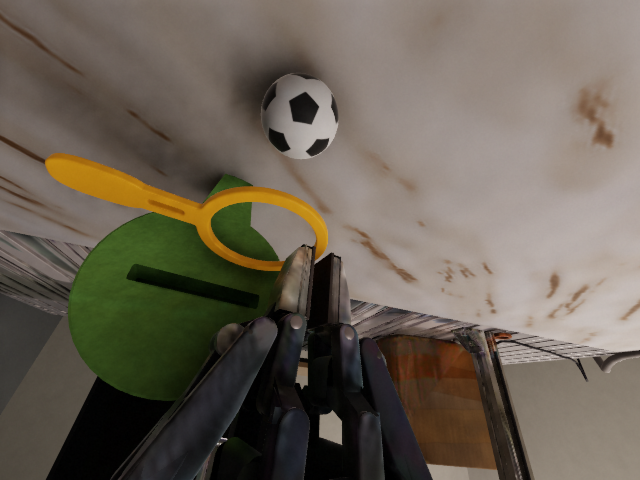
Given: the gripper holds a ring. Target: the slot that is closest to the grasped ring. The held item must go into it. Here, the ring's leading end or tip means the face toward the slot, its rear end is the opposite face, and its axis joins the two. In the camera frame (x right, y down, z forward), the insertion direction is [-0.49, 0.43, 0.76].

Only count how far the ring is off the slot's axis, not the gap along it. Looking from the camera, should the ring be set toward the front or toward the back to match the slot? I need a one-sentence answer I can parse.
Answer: It should be set toward the front.
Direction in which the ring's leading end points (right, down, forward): [-0.50, 0.50, 0.71]
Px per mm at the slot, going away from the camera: 2.0
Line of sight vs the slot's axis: 17 degrees
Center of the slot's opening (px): [199, 288]
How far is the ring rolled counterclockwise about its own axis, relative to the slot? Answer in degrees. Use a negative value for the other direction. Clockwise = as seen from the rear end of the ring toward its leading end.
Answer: +1
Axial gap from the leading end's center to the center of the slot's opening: 0.003 m
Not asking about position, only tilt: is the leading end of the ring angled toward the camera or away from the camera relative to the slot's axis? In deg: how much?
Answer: Toward, 5 degrees
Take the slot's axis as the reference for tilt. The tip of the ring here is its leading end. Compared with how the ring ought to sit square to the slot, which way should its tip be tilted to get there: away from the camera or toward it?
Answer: Away from the camera
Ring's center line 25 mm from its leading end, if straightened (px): [259, 246]
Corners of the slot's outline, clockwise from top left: [133, 263], [260, 295], [256, 309], [125, 278]
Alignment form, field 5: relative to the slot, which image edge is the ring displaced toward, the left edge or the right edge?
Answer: Right edge
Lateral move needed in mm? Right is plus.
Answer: -14 mm
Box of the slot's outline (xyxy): [125, 263, 260, 309]
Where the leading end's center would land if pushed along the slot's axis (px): [244, 266]
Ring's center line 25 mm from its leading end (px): [260, 243]
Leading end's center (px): [245, 264]
